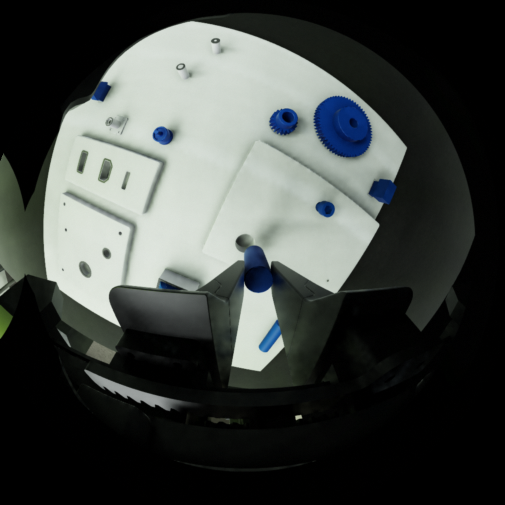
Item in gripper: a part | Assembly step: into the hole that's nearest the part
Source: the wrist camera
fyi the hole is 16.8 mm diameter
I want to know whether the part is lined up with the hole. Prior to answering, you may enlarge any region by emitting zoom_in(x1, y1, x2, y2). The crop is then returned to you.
zoom_in(210, 210, 310, 310)
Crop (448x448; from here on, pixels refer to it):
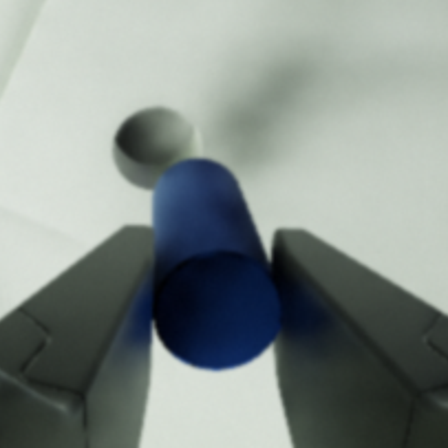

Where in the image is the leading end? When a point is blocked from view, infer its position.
(197, 201)

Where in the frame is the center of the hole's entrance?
(157, 149)

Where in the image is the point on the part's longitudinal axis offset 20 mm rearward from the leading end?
(204, 237)

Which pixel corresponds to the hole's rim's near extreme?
(148, 108)

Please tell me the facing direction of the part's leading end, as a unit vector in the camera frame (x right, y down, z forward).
[-0.05, -0.27, 0.96]

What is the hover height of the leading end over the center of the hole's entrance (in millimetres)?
13.7

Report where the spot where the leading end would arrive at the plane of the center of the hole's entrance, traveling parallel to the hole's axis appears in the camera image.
(189, 173)

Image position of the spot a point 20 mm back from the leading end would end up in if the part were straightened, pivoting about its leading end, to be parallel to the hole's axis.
(210, 252)

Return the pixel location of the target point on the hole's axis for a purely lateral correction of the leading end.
(162, 176)

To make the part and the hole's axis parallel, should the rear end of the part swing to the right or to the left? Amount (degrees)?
1 degree right

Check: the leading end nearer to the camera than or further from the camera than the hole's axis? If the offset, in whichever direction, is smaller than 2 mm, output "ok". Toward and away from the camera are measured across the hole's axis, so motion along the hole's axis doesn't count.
Further

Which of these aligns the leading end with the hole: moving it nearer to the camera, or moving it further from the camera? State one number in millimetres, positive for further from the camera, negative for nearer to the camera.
-6.2

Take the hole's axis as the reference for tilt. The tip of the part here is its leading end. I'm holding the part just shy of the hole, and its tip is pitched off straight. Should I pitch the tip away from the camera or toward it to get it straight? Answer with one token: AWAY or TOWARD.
TOWARD

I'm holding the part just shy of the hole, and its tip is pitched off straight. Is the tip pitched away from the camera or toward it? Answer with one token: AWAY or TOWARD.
AWAY
